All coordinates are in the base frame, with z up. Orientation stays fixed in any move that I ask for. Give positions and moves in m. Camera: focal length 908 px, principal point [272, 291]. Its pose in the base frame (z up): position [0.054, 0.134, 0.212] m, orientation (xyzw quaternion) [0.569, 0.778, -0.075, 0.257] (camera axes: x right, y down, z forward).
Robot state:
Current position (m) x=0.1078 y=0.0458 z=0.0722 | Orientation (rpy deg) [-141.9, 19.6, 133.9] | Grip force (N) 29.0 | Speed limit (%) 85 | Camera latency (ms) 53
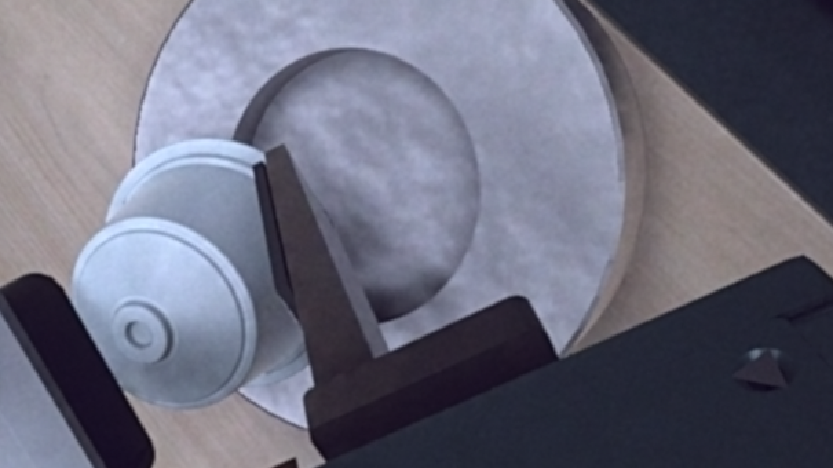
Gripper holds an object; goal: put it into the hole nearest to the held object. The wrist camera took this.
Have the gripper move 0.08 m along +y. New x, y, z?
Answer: x=0.1078 y=0.1258 z=0.0722
